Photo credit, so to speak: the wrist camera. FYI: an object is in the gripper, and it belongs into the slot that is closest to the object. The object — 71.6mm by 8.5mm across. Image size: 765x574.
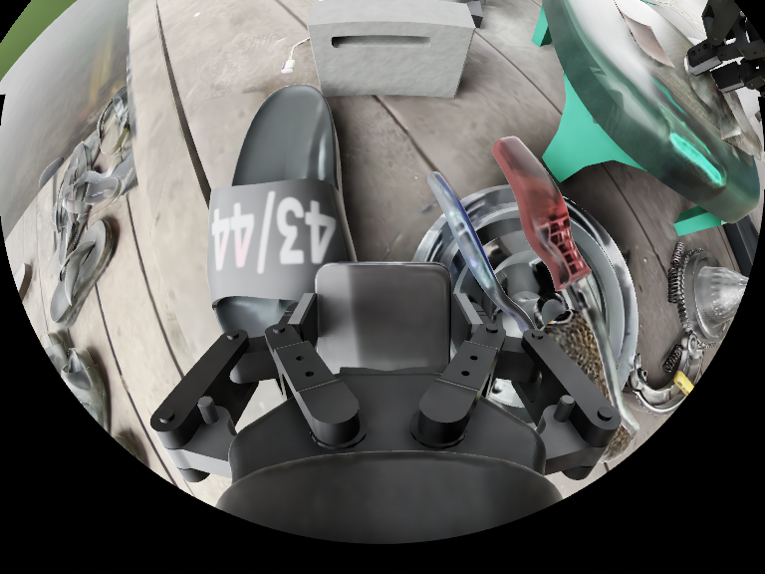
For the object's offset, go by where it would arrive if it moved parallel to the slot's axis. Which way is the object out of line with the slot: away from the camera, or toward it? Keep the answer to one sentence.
It is out of line away from the camera.
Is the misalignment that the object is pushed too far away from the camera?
Yes
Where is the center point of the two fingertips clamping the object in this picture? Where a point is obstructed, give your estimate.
(384, 309)
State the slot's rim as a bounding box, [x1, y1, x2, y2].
[331, 35, 431, 48]
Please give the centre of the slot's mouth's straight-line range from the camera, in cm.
25.9 cm
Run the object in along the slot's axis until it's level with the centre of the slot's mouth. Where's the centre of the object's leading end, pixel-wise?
(381, 47)
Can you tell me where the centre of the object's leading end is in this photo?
(382, 261)
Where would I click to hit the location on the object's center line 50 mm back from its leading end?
(383, 356)
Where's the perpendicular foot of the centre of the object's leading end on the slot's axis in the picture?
(383, 258)
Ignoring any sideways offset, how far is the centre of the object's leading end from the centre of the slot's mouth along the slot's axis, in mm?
171.6 mm
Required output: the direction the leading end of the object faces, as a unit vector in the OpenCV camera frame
[0.00, -1.00, 0.00]
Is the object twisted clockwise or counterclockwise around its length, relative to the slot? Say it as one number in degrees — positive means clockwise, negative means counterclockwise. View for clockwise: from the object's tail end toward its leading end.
0
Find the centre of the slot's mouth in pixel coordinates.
(381, 41)
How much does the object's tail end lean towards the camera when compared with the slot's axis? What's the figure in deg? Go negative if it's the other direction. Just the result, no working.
-9
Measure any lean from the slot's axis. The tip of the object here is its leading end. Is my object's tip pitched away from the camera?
No.
